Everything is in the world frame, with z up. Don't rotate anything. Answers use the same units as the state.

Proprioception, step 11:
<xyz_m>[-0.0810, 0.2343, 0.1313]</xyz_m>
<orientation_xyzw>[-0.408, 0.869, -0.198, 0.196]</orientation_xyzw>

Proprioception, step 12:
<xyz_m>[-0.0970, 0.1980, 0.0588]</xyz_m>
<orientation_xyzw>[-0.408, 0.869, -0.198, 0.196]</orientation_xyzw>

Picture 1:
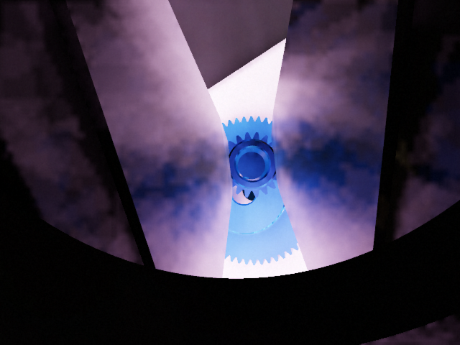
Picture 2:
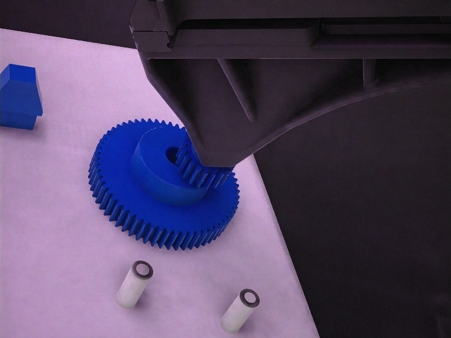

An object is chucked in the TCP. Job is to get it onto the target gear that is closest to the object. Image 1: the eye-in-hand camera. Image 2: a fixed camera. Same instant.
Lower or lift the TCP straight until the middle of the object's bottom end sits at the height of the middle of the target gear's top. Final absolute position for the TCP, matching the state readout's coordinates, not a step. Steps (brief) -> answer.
Now at [-0.0970, 0.1980, 0.0588]
Move by [0.0000, 0.0000, -0.0052]
x: -0.0970 + 0.0000 = -0.0970
y: 0.1980 + 0.0000 = 0.1980
z: 0.0588 - 0.0052 = 0.0536
So: [-0.0970, 0.1980, 0.0536]
